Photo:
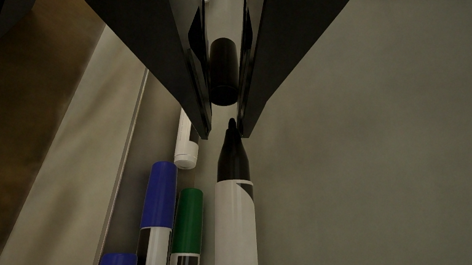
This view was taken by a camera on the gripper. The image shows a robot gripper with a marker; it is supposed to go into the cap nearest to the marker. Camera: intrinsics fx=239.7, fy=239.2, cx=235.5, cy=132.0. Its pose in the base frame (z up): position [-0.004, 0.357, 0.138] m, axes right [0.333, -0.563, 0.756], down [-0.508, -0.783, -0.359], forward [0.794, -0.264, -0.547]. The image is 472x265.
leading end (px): (232, 117)
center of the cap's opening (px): (223, 96)
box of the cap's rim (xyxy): [209, 86, 238, 104]
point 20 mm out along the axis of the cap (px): (223, 127)
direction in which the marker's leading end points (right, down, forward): [-0.03, -0.91, 0.42]

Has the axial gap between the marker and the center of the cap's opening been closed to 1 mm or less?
no
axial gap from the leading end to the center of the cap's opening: 12 mm
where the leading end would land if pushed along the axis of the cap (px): (231, 99)

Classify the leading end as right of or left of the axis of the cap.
right

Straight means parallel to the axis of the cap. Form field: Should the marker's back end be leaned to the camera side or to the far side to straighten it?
The back end should be leaned 7° to the camera side.

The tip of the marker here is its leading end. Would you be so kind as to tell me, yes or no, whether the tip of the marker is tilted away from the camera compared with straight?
No

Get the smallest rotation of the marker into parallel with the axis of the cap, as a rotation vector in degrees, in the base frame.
[-2, 4, -6]

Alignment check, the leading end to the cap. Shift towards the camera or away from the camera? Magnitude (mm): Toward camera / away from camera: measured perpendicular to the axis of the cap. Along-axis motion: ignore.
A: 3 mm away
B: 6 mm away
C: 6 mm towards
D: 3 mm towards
D

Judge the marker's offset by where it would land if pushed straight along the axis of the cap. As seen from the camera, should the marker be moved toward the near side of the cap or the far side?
near

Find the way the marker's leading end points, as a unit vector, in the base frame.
[0.78, 0.62, 0.07]

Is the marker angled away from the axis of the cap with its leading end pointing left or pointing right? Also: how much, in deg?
left, 1 degree

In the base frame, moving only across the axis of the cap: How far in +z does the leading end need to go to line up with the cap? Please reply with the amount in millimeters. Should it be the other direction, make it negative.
-1
